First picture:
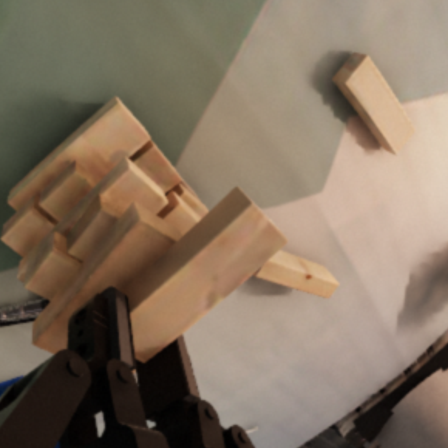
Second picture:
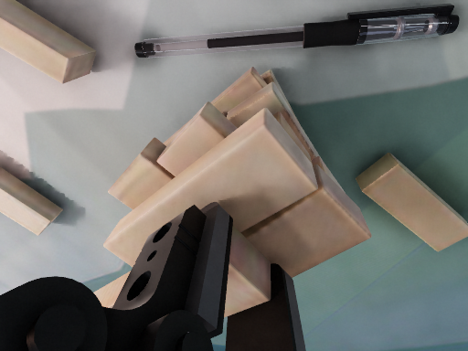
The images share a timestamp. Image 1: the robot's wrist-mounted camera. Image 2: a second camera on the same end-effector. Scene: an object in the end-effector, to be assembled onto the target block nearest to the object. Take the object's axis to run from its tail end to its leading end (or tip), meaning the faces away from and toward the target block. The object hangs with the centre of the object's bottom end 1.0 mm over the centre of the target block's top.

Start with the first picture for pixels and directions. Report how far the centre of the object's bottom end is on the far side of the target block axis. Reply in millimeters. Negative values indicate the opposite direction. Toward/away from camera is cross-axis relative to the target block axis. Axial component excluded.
-26
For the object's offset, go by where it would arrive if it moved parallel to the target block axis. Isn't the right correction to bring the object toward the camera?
No
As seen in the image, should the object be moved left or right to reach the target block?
Left
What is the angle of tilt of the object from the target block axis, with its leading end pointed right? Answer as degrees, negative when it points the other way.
0
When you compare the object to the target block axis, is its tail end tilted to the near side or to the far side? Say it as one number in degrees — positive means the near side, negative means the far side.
0
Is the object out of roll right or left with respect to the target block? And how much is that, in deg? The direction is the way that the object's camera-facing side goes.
2 deg right
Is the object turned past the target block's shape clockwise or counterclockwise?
clockwise
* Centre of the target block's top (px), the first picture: (159, 327)
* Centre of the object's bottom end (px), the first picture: (183, 270)
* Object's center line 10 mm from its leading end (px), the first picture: (190, 286)
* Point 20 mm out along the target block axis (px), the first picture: (169, 361)
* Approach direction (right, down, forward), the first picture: [-0.19, -0.37, 0.91]
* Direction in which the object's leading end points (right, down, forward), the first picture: [-0.19, -0.37, 0.91]
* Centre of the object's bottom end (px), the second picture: (171, 279)
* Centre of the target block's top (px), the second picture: (196, 221)
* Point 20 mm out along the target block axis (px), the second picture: (178, 273)
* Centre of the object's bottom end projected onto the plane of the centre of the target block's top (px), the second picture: (172, 277)
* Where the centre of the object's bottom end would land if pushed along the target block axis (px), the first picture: (182, 269)
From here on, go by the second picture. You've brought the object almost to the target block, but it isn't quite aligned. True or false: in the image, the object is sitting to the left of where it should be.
True
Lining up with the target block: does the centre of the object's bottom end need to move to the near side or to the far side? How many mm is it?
31 mm to the near side
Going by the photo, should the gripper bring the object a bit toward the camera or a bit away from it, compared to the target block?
A bit toward the camera, 31 mm.
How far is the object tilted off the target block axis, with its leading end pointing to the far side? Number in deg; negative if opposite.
0
